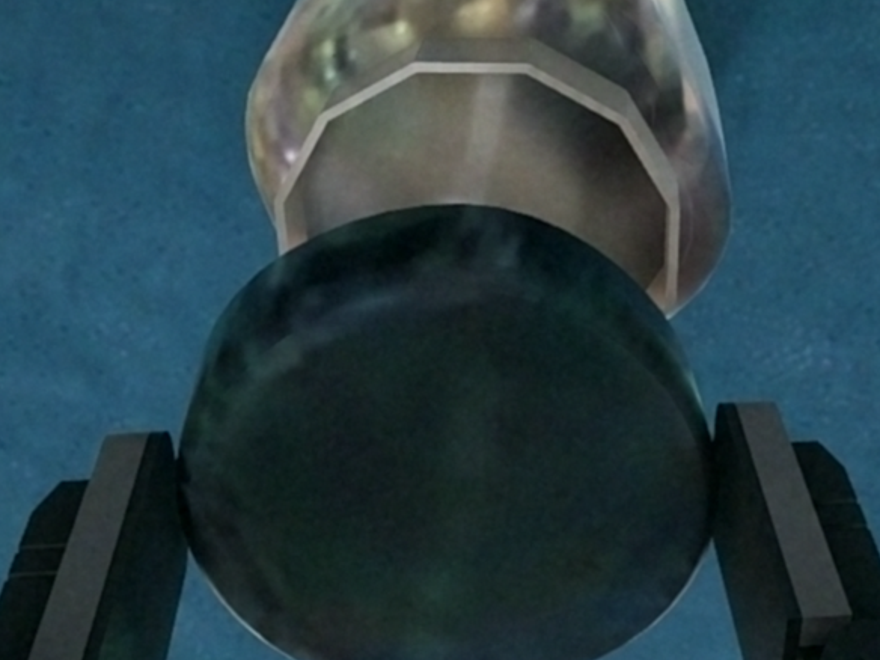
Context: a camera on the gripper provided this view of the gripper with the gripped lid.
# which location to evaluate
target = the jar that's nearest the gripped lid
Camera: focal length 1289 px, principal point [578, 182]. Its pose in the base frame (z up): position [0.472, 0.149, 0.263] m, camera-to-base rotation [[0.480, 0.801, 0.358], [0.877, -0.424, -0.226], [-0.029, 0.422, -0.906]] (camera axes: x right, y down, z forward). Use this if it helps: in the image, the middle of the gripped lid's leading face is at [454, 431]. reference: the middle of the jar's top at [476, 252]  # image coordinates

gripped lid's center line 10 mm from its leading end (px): [455, 483]
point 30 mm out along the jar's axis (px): [453, 362]
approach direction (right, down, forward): [0.03, -0.42, 0.91]
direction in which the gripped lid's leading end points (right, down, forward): [-0.10, -0.48, 0.87]
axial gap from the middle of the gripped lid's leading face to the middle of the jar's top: 32.4 mm
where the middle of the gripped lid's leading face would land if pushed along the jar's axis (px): [479, 304]

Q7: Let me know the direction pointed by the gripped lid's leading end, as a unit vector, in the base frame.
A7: [-0.12, -0.08, -0.99]

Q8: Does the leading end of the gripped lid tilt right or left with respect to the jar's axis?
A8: left

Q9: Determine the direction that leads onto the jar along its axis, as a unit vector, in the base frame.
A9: [0.00, 0.00, -1.00]

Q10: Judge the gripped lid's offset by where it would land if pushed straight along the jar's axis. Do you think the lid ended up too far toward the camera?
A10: No

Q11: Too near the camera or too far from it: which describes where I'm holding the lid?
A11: Too far from it.

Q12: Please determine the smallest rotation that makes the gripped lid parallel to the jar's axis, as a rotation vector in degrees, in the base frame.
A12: [5, -7, 0]

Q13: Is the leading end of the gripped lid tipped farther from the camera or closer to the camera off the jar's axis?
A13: closer

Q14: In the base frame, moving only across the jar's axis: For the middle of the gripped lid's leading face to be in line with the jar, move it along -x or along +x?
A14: -x
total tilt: 8°
